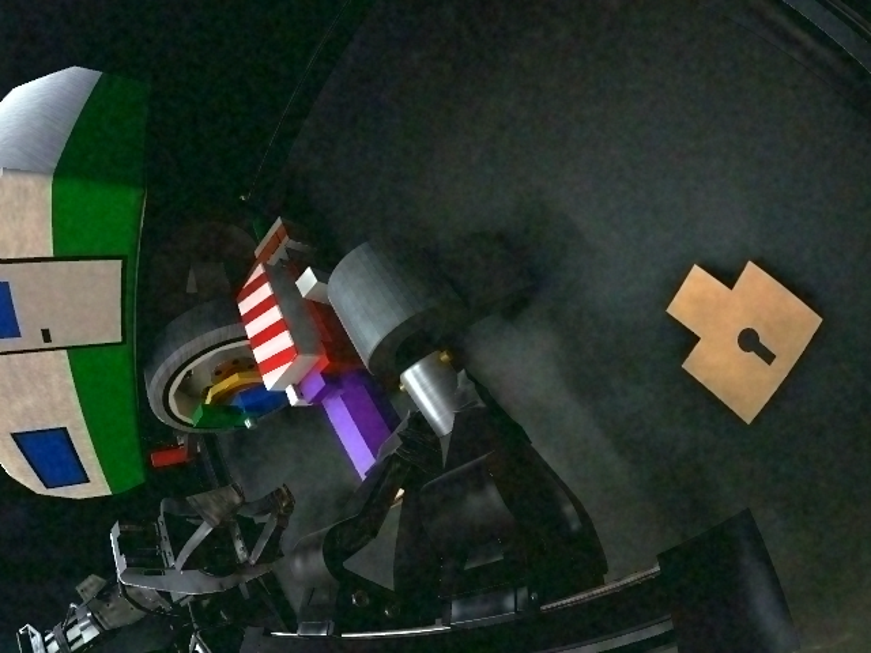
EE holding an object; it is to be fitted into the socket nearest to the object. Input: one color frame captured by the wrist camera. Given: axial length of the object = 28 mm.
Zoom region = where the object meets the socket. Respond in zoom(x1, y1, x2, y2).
zoom(320, 250, 490, 420)
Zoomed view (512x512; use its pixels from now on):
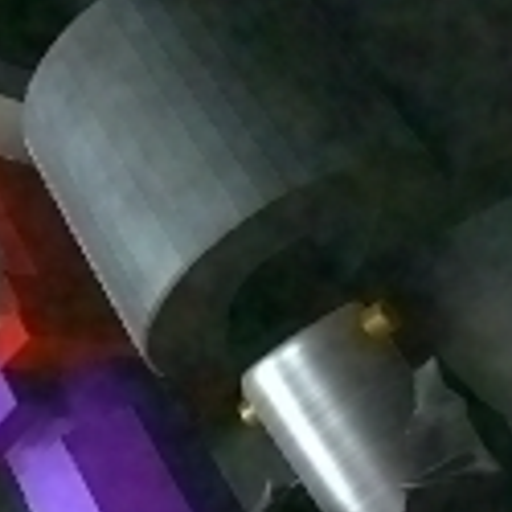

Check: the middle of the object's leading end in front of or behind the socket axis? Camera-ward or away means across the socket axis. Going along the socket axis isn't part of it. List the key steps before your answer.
Leading end at [299, 340], socket at [301, 277]
Gap along the axis ≈ 8.2 mm
Pushed straight in, it lands at [268, 291]
Its miss has a component of 6.7 px toward the viewer
Scale that way ≈ 3.06 px/mm
Offset = 6.7 / 3.06 = 2.2 mm
So: in front

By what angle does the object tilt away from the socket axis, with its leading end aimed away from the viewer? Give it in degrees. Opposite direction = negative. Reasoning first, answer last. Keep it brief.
If it were straight, the object would be seen about 69° from end-on
It's seen about 84° from end-on
Its tail end leans 84 - 69 = 15° away from the viewer, so its leading end points toward the viewer
So: -15

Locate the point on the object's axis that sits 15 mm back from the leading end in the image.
[364, 438]

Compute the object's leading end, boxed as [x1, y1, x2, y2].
[237, 298, 361, 381]

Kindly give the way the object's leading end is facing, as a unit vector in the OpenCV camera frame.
[-0.55, -0.82, 0.16]

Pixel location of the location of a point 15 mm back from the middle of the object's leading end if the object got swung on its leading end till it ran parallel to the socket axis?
[361, 435]
